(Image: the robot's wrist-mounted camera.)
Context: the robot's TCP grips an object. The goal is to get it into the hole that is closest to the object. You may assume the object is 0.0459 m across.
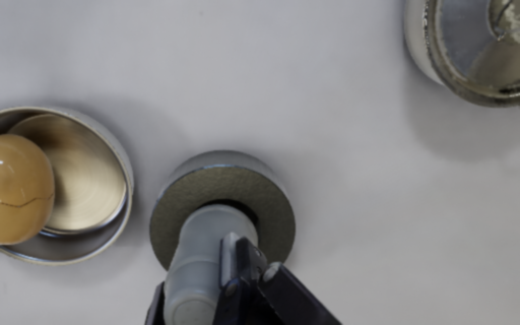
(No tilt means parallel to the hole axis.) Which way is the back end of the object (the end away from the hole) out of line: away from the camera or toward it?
Toward it

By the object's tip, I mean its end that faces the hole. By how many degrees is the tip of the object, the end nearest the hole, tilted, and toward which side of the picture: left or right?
6.4° to the right

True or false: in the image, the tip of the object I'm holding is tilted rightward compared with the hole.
True

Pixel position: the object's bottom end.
(219, 239)

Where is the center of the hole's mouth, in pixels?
(223, 233)

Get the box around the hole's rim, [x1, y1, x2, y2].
[185, 198, 261, 266]

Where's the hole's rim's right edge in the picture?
(261, 234)

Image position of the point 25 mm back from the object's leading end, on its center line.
(213, 261)

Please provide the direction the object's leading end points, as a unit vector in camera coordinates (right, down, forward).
[0.03, -0.27, 0.96]

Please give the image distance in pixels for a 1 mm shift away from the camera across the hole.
1.4

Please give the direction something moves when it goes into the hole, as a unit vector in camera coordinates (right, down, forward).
[-0.08, -0.33, 0.94]

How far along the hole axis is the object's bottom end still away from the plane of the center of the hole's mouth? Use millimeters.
7 mm

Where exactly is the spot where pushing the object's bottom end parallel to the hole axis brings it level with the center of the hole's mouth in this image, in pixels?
(219, 233)
